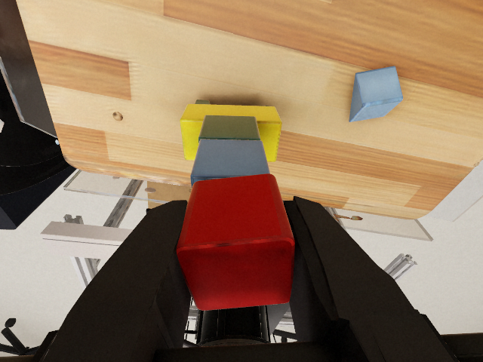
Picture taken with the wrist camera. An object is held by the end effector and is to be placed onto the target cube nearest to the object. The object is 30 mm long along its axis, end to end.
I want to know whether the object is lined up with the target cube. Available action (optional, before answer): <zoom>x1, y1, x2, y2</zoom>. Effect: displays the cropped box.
<zoom>130, 130, 310, 310</zoom>
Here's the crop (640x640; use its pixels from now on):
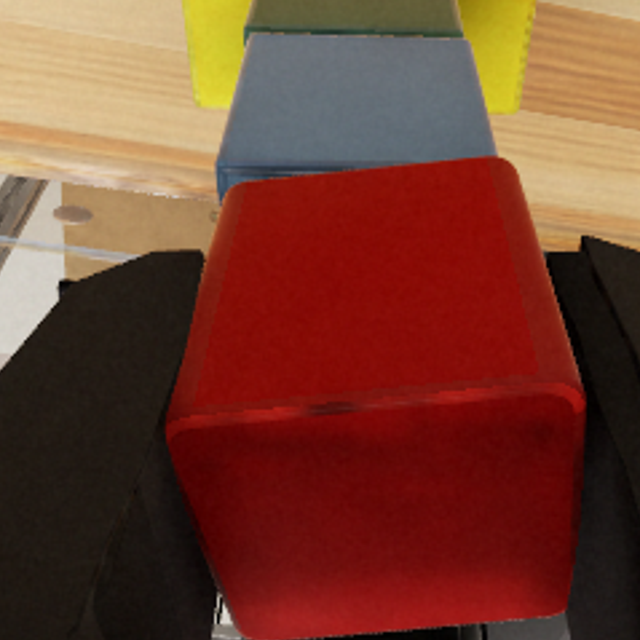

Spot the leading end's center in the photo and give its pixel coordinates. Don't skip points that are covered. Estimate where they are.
(383, 279)

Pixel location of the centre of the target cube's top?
(357, 274)

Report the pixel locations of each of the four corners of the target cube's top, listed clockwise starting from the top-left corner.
(209, 164), (506, 169), (476, 362), (233, 361)

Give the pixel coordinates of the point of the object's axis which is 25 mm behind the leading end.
(388, 477)

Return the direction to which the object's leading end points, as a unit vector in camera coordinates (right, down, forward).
[-0.03, -0.54, 0.84]

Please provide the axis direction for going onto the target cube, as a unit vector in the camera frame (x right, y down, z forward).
[-0.03, -0.60, 0.80]

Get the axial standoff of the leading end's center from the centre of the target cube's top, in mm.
2 mm

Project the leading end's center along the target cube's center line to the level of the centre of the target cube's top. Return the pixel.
(382, 269)

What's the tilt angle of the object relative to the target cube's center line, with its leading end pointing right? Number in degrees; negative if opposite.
0

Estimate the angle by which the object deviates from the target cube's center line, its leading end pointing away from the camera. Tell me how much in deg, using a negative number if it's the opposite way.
+4

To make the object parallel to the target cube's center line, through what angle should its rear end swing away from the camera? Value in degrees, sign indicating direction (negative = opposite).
+4

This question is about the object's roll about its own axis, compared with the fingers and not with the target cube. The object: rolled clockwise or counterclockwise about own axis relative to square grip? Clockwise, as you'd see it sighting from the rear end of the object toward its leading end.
counterclockwise

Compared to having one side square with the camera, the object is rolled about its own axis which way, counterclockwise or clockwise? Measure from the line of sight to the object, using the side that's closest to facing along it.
counterclockwise

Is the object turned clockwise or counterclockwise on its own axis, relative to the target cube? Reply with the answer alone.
counterclockwise

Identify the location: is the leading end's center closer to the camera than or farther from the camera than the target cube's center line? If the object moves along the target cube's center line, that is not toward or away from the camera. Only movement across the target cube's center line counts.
closer

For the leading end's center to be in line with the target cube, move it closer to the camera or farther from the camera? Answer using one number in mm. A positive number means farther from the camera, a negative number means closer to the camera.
+1
